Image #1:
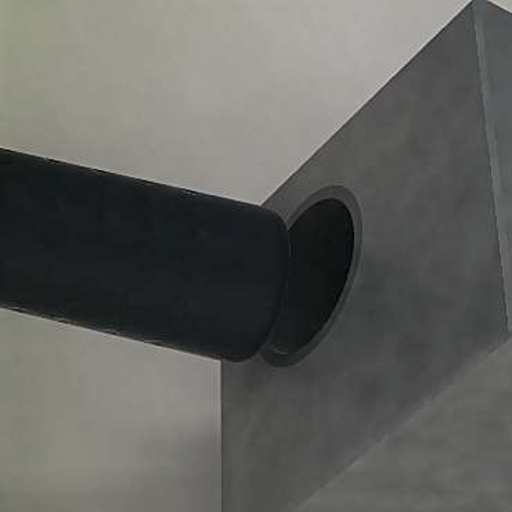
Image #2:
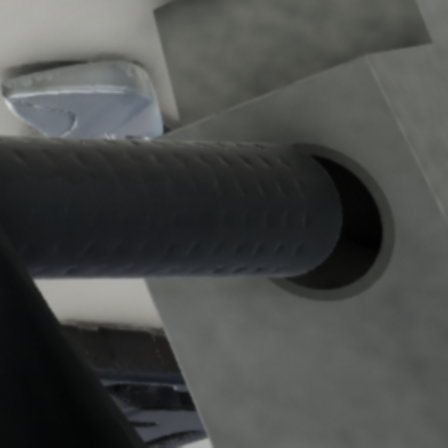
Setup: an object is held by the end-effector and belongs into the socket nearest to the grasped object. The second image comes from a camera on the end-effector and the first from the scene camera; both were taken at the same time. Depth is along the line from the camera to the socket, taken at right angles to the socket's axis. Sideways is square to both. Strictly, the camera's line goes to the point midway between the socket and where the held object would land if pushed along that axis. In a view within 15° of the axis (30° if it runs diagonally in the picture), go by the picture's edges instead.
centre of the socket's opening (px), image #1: x=306, y=275
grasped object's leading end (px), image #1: x=262, y=288
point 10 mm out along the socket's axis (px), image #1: x=246, y=252
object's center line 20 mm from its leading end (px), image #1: x=126, y=256
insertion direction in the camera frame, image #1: [0.77, 0.32, 0.56]
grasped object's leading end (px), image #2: x=280, y=209
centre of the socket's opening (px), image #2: x=310, y=221
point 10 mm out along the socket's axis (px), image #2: x=289, y=230
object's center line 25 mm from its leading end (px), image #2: x=209, y=208
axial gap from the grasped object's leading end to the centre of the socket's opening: 5.0 mm
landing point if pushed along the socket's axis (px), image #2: x=291, y=205
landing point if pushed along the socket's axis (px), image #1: x=292, y=299
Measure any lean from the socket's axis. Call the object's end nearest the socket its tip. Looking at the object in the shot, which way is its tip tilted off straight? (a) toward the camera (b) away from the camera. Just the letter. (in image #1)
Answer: a
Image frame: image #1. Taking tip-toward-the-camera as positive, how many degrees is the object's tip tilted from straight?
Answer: 6 degrees
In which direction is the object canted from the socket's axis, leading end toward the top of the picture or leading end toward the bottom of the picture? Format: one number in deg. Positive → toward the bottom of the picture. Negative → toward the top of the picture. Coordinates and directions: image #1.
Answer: -7
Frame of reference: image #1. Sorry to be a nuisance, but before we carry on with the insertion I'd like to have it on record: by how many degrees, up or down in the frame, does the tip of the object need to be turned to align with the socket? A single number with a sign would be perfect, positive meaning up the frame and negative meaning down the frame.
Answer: -7°
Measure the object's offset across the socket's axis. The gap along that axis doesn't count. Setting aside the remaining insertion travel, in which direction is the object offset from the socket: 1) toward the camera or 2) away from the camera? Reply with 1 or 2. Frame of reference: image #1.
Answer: 2
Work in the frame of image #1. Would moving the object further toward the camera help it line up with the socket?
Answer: Yes
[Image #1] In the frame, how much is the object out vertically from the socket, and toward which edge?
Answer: 3.9 mm, toward the bottom edge
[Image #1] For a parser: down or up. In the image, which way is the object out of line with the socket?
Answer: down
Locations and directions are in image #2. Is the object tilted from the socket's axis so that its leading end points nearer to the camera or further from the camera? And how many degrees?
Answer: 0°
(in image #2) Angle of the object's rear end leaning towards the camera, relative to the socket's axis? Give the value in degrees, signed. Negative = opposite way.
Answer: 0
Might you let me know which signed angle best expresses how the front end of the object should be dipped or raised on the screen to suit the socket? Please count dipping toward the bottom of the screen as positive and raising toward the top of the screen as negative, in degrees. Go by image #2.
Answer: -10°
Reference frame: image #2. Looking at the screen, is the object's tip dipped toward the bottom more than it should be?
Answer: Yes
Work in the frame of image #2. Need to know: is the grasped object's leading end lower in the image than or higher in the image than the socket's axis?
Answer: higher
